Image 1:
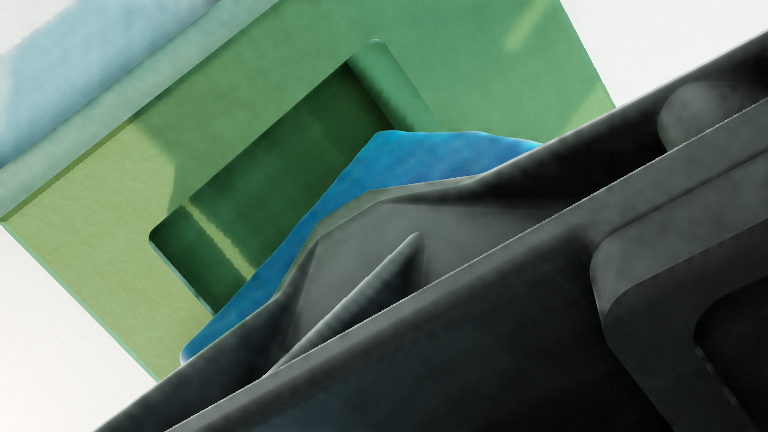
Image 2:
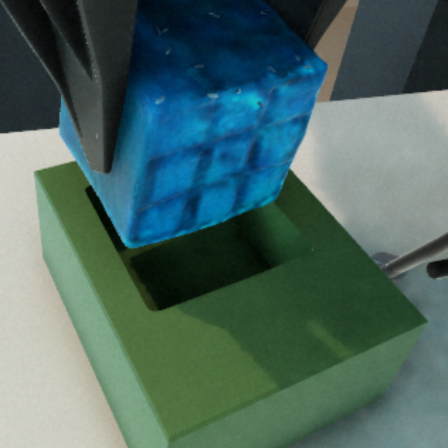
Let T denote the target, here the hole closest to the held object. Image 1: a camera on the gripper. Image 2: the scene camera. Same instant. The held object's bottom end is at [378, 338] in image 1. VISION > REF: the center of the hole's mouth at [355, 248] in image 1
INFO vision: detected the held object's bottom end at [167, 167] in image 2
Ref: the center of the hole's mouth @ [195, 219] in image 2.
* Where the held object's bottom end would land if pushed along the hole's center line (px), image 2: [164, 207]
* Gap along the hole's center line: 20.4 mm
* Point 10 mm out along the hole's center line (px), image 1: [373, 260]
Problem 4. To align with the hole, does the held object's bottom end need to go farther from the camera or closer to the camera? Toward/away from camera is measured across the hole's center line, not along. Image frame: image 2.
Closer
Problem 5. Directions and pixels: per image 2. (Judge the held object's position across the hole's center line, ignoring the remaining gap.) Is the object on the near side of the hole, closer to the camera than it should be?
No
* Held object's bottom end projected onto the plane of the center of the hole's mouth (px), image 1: [340, 307]
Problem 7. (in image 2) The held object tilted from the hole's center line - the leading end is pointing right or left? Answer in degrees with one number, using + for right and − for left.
-6
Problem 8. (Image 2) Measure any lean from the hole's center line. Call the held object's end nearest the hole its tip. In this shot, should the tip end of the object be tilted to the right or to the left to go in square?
It should be tilted to the right.
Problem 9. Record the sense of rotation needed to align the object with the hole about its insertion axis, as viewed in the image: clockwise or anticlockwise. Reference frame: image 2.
clockwise
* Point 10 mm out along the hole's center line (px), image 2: [198, 200]
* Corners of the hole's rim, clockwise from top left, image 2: [81, 188], [229, 147], [317, 252], [151, 314]
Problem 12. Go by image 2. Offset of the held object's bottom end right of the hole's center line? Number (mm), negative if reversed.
-12.5
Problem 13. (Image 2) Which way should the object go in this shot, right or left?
It should go right.
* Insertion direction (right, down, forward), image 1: [-0.42, -0.21, 0.89]
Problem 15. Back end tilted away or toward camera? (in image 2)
toward
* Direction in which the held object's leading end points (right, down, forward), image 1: [-0.47, -0.09, 0.88]
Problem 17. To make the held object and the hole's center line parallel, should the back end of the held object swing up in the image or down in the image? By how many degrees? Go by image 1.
6° down
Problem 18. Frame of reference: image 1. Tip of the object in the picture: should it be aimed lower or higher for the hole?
higher
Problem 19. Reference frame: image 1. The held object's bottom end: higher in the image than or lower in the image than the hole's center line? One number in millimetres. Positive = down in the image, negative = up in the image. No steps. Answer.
12.8
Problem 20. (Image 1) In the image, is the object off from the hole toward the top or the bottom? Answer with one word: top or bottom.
bottom
